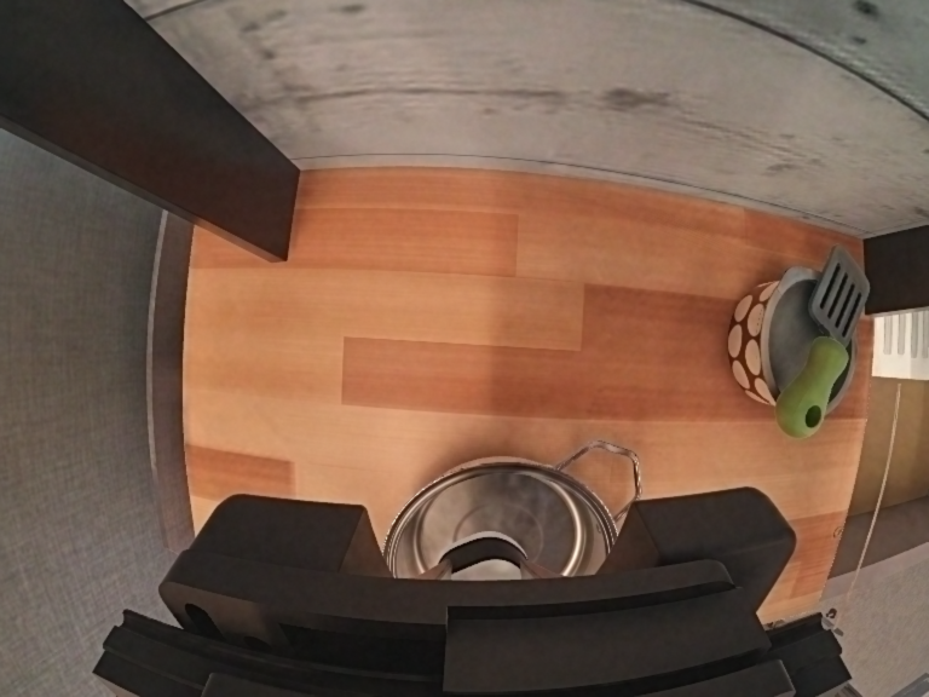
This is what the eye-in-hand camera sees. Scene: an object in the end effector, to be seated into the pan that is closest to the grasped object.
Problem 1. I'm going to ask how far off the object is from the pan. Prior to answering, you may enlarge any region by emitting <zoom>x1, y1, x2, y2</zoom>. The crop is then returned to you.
<zoom>260, 197, 760, 697</zoom>
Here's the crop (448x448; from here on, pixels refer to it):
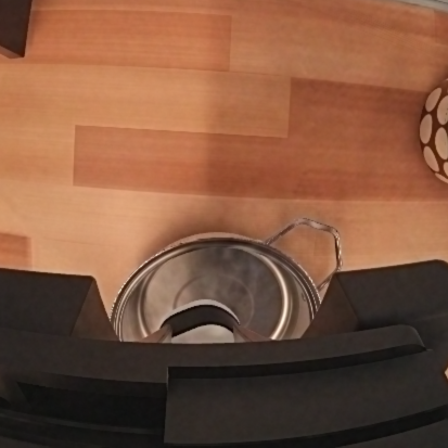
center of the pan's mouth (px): [217, 338]
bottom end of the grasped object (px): [199, 332]
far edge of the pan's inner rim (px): [223, 413]
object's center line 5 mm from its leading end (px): [200, 338]
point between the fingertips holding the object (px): [200, 332]
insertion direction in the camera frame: [0.01, -0.04, 1.00]
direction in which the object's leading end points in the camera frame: [0.01, 0.02, 1.00]
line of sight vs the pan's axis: 32.2 degrees
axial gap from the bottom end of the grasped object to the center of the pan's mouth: 2.0 mm
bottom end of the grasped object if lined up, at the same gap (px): [218, 341]
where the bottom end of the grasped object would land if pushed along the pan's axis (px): [199, 330]
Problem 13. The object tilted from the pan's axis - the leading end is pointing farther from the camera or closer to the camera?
farther
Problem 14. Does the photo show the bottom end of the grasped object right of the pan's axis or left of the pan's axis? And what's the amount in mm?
7.7 mm left
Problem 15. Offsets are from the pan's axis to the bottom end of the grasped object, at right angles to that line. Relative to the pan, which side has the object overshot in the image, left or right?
Left
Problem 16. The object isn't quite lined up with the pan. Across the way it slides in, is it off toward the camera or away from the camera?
toward
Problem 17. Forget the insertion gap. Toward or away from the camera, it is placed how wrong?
Too much toward the camera
